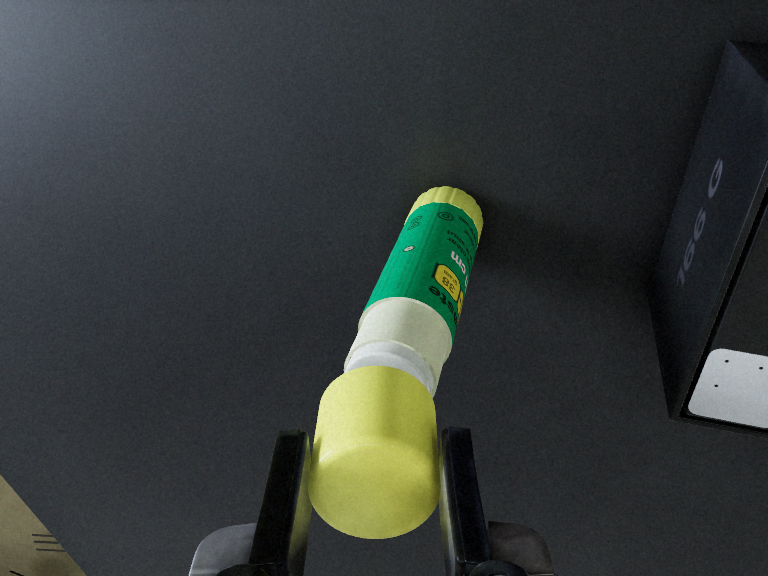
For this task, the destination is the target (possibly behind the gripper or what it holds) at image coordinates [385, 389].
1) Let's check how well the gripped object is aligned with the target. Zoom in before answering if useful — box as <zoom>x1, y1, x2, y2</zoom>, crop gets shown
<zoom>260, 290, 490, 520</zoom>
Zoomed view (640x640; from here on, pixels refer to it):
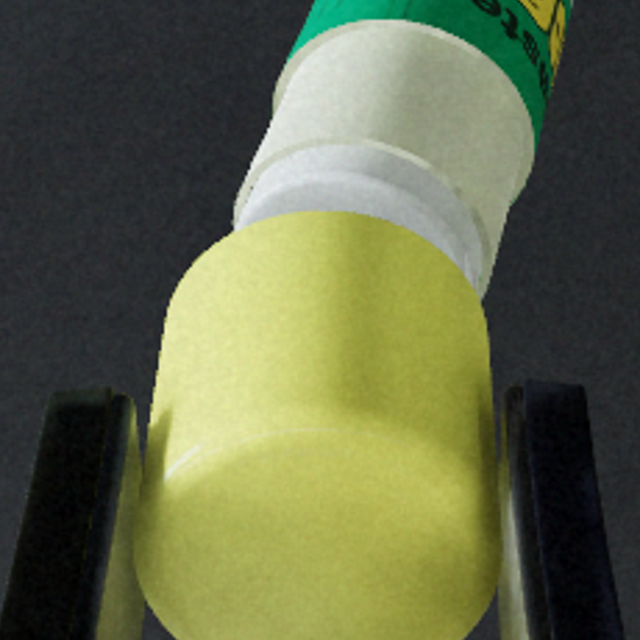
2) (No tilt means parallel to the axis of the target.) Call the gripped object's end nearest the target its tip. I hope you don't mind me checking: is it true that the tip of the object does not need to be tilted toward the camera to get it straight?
No
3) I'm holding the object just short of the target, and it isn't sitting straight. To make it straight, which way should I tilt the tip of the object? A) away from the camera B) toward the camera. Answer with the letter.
B
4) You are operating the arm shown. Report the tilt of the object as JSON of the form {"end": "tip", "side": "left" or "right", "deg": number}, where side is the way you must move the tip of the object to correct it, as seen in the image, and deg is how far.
{"end": "tip", "side": "right", "deg": 11}
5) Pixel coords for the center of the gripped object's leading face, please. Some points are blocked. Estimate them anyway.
(326, 344)
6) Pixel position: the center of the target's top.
(349, 276)
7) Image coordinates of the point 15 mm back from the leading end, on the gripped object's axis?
(321, 450)
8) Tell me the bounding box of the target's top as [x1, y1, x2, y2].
[229, 174, 473, 372]
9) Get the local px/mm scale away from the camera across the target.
7.5
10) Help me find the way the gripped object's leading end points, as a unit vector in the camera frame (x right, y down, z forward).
[0.02, -0.46, 0.89]
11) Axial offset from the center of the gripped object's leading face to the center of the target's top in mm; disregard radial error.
10 mm
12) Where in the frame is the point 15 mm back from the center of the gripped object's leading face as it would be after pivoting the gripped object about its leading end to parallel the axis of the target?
(285, 457)
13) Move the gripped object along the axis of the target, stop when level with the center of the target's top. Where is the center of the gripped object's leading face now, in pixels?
(350, 277)
